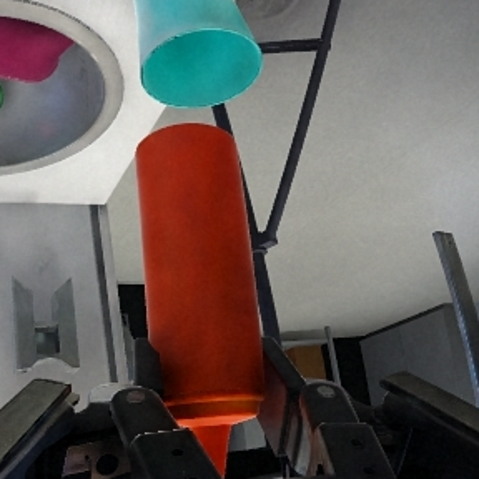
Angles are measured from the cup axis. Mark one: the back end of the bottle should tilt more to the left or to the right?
right

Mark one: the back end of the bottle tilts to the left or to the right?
left

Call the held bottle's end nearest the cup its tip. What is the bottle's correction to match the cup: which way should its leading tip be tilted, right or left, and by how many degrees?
Left, 4.4 degrees

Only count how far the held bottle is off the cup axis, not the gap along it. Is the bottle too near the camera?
Yes

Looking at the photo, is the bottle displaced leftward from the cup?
Yes
